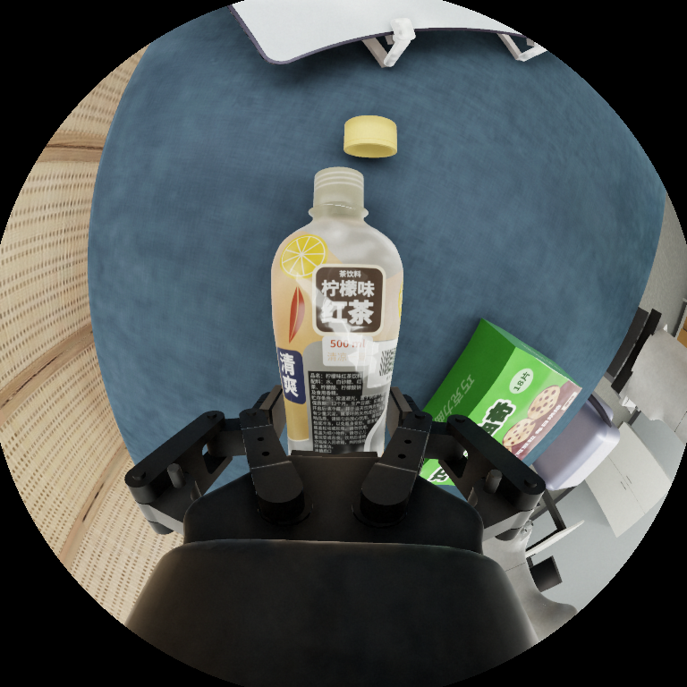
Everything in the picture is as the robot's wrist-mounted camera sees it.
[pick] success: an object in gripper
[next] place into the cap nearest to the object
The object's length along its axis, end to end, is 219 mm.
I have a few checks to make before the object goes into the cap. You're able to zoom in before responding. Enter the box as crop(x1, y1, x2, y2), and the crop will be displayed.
crop(180, 110, 450, 380)
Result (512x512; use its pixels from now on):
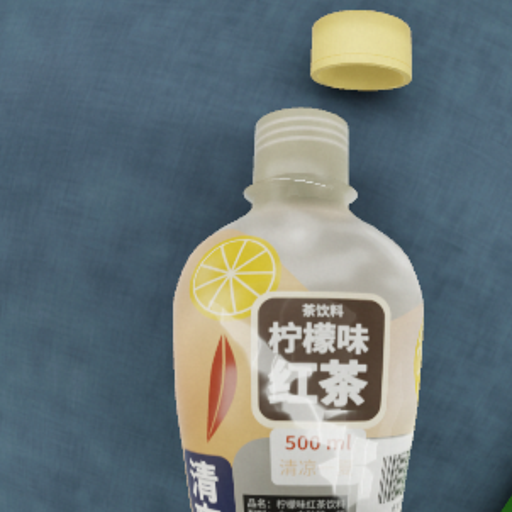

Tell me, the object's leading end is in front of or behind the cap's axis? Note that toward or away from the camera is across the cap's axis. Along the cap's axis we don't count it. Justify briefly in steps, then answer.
Leading end at (301, 129), cap at (361, 77)
Gap along the axis ≈ 20.8 mm
Pushed straight in, it lands at (302, 63)
Its miss has a component of 13.3 px toward the viewer
Scale that way ≈ 0.97 px/mm
Offset = 13.3 / 0.97 = 13.7 mm
Answer: in front

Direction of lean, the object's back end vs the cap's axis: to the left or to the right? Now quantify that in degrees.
right, 1 degree

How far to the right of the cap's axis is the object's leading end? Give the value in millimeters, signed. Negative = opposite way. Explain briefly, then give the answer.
Leading end at (301, 129), cap at (361, 77)
Gap along the axis ≈ 20.8 mm
Pushed straight in, it lands at (302, 63)
Its miss has a component of 58.6 px to the left
Scale that way ≈ 3.44 px/mm
Offset = 58.6 / 3.44 = 17.0 mm
Answer: -17.0

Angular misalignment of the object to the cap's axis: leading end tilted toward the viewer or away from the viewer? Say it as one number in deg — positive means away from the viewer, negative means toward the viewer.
16

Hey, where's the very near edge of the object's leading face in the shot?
(298, 107)

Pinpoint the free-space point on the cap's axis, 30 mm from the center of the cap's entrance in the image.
(359, 166)

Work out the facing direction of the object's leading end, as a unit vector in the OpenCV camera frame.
[0.01, -0.98, -0.20]
